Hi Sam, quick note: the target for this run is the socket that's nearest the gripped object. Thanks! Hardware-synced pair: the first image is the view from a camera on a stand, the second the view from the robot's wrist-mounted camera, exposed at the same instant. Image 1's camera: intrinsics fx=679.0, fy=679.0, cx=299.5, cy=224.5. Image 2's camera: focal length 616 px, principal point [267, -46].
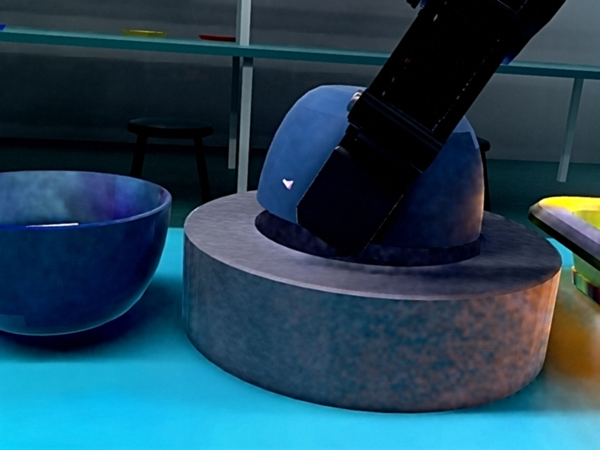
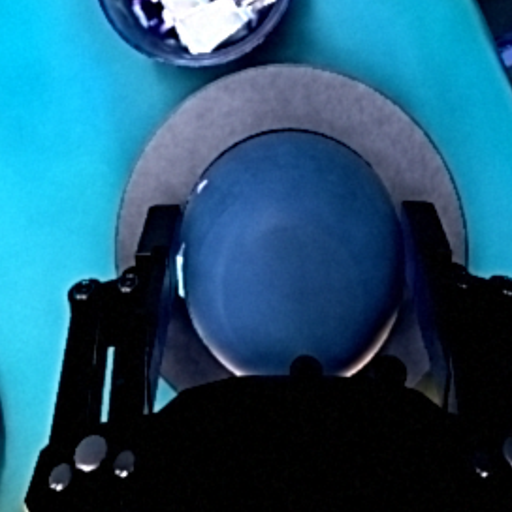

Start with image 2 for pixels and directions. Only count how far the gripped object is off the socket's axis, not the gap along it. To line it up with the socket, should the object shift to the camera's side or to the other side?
the other side
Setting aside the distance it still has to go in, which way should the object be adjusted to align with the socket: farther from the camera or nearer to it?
Farther
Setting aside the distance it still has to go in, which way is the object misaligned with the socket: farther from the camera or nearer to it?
Nearer
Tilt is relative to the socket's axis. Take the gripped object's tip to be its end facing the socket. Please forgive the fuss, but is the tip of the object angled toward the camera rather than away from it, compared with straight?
Yes
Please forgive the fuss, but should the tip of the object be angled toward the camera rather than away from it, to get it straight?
No
